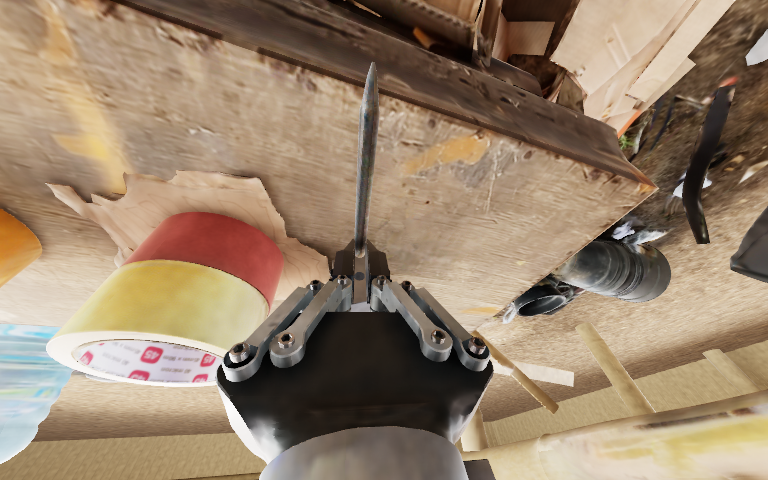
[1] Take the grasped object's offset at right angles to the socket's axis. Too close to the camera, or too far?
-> Too close.
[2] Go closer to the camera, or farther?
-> Farther.
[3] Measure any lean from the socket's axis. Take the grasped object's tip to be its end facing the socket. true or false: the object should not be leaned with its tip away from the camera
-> true
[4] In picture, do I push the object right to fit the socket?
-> Yes
